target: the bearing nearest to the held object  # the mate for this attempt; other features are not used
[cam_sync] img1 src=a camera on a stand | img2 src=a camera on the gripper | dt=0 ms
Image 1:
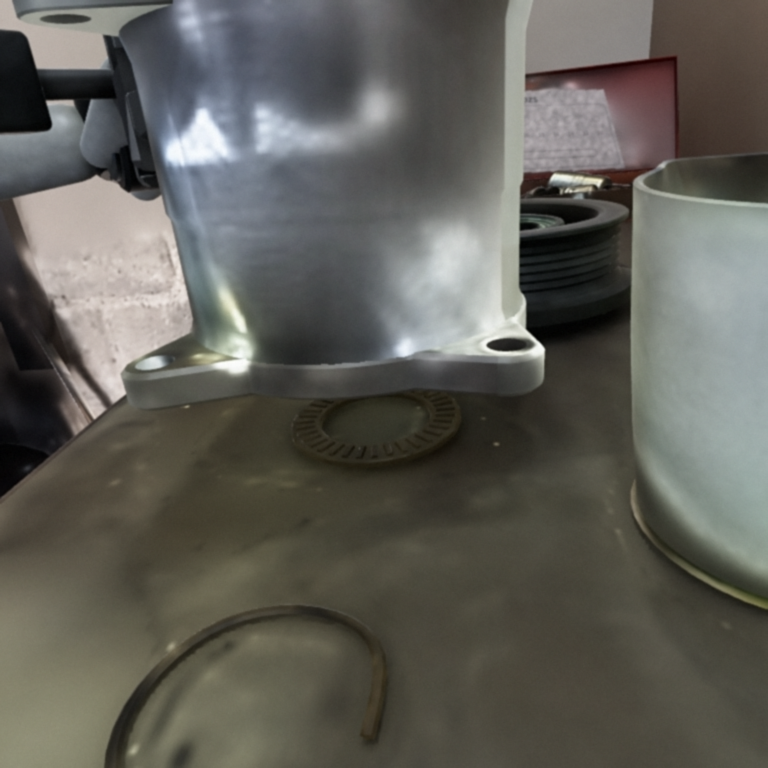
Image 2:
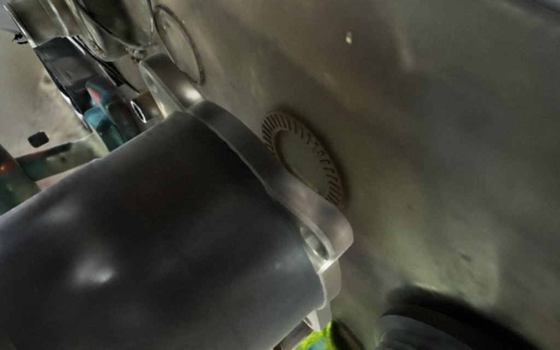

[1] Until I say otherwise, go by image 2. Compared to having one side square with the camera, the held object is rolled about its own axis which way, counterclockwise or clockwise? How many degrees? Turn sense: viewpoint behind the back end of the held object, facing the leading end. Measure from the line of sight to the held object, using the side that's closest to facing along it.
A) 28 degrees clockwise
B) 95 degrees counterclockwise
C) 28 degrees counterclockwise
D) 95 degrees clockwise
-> C
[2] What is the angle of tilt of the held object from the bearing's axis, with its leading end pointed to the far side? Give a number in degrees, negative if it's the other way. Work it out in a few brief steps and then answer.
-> If it were straight, the held object would be seen about 74° from end-on
It's seen about 74° from end-on
Its back end leans 74 - 74 = 0°
=> 0
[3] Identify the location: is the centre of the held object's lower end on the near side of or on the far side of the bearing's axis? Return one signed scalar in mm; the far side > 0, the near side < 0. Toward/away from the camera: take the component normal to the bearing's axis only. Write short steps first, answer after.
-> Image 2: leading end at (253, 197), bearing at (297, 165)
Image 1: leading end at (359, 334), bearing at (375, 413)
Let g be the gap along the axis, d the offset away from image 2's camera, and s the offset downward in image 2
s ≈ 0.2 mm
In image 2 it looks 28.2 mm out along the axis: 0.91 g + 0.41 d = 28.2
In image 1 it looks -2.2 mm across the axis (right is positive): 0.77 d + 0.64 s = -2.2
Solving: g = 32.4 mm, d = -3.0 mm
=> -3.0
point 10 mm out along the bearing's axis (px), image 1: (372, 390)
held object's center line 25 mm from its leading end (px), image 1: (352, 267)
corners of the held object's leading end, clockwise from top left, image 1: (115, 413), (260, 296), (515, 284), (550, 407)
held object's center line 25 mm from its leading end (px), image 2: (213, 227)
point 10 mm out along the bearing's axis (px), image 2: (284, 175)
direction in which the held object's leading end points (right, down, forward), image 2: [0.75, -0.56, 0.35]
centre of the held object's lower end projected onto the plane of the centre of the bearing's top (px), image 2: (299, 164)
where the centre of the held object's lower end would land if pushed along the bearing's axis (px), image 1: (369, 412)
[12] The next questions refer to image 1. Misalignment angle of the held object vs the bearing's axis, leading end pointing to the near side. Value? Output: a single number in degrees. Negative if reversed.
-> 1
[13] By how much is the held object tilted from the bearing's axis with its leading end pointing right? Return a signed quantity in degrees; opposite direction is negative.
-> -1
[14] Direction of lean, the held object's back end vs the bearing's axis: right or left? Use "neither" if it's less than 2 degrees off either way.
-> neither
